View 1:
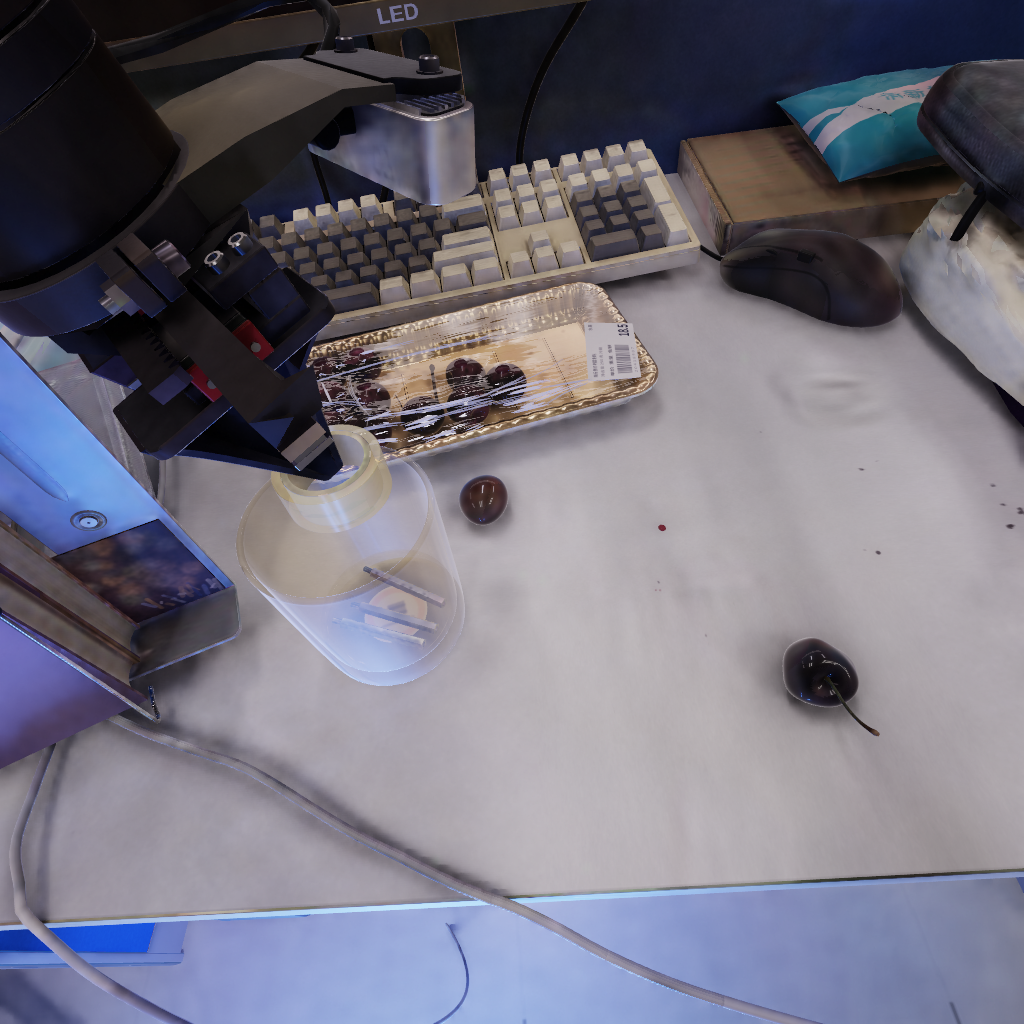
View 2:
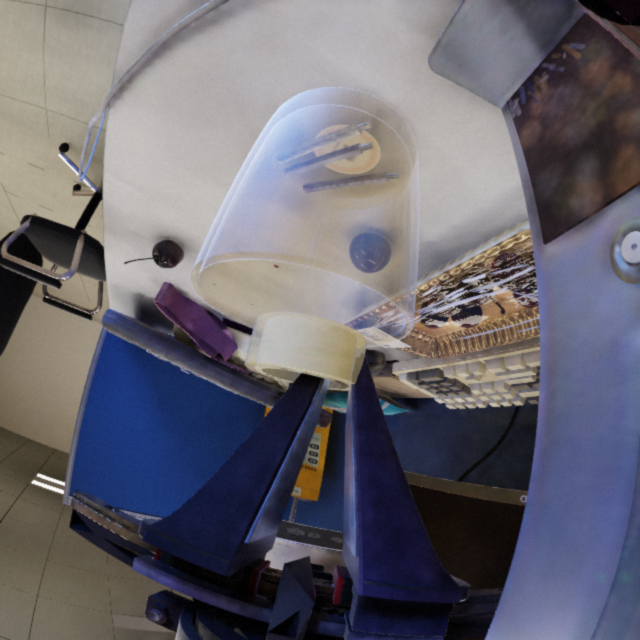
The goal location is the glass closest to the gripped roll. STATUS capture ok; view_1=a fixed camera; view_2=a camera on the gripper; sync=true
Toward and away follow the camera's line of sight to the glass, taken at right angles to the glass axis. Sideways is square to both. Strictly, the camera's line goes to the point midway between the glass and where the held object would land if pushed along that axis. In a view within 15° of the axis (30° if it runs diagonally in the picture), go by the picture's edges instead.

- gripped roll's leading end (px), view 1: [340, 491]
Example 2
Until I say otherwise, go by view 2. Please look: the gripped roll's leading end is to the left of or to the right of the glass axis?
right
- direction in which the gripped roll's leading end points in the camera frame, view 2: [0.19, -0.93, 0.30]
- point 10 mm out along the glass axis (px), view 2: [292, 339]
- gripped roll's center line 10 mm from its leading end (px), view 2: [305, 359]
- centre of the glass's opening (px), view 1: [336, 514]
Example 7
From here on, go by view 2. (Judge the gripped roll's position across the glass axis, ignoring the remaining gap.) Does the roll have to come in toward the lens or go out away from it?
in
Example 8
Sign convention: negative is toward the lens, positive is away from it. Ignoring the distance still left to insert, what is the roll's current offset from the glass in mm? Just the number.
5.7
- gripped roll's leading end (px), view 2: [310, 332]
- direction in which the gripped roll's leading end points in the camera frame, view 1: [0.09, 0.63, 0.77]
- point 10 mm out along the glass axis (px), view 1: [326, 498]
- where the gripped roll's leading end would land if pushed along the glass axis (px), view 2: [313, 321]
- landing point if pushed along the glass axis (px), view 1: [344, 499]
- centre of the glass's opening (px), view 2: [299, 312]
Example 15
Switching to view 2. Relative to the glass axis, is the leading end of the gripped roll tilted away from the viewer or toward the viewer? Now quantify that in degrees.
toward, 1 degree
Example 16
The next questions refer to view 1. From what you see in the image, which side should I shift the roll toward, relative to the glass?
The left
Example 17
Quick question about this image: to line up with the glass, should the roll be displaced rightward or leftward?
It should be displaced leftward.
